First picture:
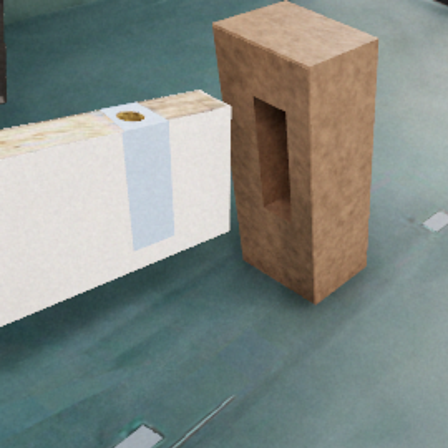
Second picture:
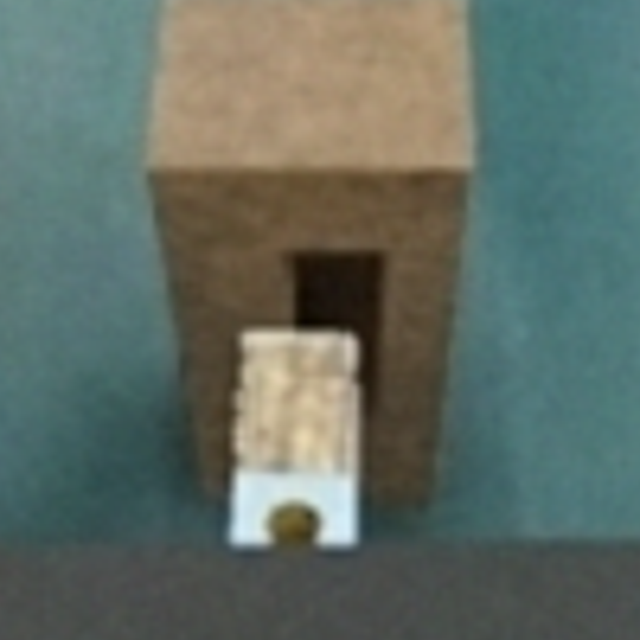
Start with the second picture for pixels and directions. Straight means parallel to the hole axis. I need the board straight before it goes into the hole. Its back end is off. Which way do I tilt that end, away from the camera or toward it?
Away from the camera.
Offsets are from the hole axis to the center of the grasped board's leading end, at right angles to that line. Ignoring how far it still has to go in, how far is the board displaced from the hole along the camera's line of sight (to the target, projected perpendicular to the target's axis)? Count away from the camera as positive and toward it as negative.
-8.4 mm
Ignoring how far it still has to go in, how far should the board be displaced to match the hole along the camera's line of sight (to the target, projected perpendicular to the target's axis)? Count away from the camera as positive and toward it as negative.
+8.4 mm
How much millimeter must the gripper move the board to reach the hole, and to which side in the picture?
5.3 mm to the right
